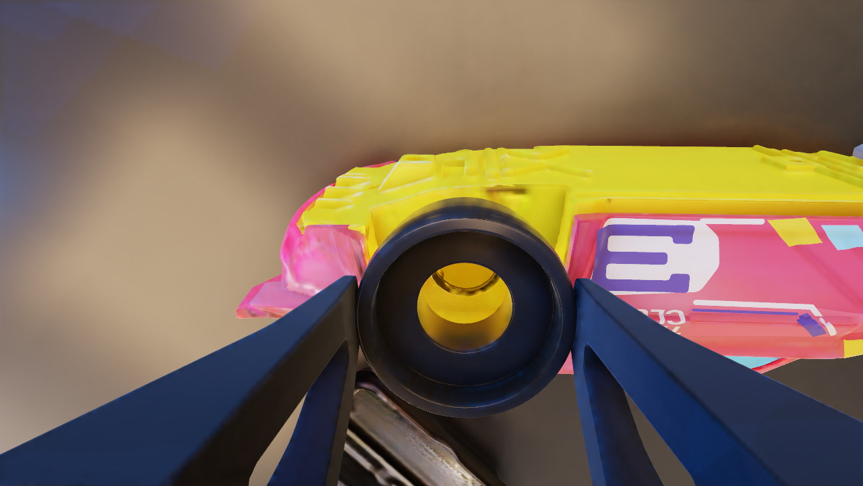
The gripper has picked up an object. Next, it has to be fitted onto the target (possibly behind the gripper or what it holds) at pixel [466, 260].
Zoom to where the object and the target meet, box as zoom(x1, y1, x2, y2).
zoom(360, 180, 610, 430)
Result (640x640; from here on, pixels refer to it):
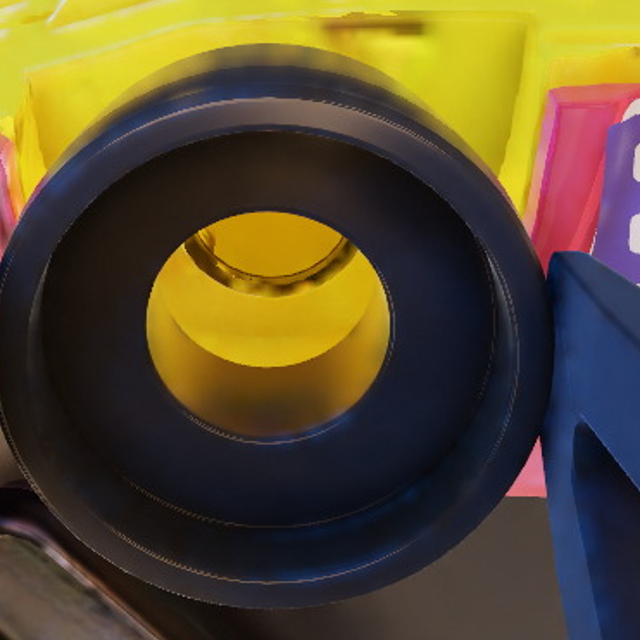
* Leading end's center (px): (266, 264)
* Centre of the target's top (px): (271, 206)
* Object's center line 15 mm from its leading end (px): (267, 327)
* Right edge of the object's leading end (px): (497, 264)
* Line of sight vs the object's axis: 21°
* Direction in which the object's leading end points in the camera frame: [0.05, -0.29, 0.95]
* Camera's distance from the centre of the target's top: 14.0 cm
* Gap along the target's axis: 3.5 mm
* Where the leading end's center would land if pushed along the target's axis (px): (266, 250)
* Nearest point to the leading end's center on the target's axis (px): (271, 219)
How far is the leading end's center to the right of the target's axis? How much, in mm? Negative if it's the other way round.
-0.5
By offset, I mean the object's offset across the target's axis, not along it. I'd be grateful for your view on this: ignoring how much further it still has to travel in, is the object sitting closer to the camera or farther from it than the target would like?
farther
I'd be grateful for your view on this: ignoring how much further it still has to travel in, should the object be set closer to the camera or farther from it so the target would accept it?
closer
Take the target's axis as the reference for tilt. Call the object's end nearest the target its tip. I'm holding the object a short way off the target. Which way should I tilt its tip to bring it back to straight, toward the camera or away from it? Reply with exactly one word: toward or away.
toward
